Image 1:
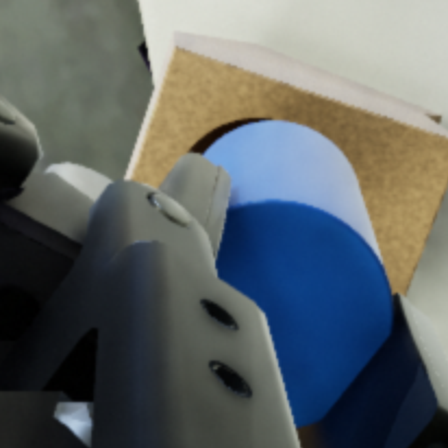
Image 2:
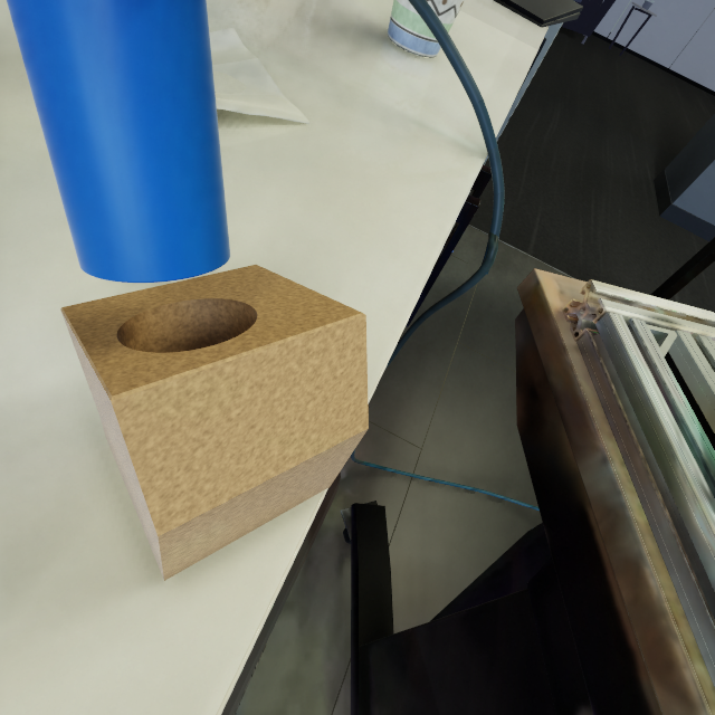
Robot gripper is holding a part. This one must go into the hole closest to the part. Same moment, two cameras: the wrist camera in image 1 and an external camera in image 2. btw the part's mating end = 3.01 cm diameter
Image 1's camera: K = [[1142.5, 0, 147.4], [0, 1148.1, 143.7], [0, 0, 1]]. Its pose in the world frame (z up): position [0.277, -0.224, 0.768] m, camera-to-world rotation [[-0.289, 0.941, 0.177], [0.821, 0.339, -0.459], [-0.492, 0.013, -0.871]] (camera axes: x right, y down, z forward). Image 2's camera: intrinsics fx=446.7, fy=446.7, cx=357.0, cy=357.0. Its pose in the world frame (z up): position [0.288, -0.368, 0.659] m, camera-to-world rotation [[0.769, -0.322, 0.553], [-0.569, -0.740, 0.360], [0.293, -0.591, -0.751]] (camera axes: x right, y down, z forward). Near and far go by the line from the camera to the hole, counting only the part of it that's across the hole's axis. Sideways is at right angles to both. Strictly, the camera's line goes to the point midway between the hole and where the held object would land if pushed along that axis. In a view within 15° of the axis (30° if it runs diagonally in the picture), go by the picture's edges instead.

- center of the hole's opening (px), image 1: (255, 200)

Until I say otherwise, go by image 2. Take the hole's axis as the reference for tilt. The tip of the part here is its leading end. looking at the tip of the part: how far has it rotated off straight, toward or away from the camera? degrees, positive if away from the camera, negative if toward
+4°

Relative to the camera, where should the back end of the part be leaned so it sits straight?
Away from the camera
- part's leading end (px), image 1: (272, 205)
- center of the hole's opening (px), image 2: (189, 322)
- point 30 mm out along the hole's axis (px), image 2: (159, 186)
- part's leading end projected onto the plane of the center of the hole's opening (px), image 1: (265, 185)
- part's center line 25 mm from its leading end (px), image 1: (273, 245)
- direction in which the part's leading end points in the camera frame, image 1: [0.10, -0.19, 0.98]
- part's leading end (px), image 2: (159, 258)
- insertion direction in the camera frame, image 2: [0.03, 0.88, 0.47]
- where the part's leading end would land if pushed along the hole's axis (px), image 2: (175, 324)
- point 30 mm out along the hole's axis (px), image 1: (269, 242)

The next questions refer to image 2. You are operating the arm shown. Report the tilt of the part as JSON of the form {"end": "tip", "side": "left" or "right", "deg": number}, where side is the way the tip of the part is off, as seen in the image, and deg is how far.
{"end": "tip", "side": "left", "deg": 3}

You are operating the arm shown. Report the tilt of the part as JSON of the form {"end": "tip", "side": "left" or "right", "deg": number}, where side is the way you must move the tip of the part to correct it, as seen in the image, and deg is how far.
{"end": "tip", "side": "right", "deg": 3}
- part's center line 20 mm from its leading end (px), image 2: (140, 158)
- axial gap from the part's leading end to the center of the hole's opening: 15.6 mm
